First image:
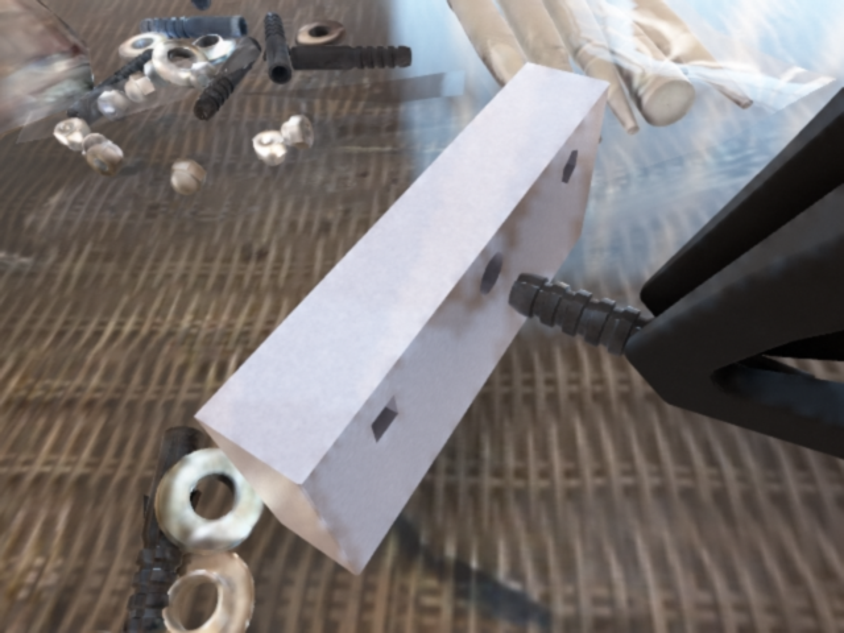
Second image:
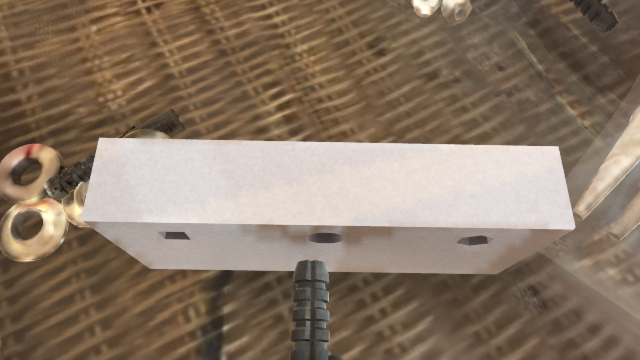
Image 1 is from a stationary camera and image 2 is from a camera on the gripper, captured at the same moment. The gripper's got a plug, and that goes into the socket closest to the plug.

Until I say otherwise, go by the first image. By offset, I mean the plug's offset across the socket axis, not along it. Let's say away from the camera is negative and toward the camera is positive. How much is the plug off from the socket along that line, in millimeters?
+4.5 mm

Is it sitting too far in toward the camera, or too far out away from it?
Too far in toward the camera

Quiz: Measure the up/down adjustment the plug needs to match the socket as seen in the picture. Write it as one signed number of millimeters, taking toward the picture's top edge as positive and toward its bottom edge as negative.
+1.1 mm
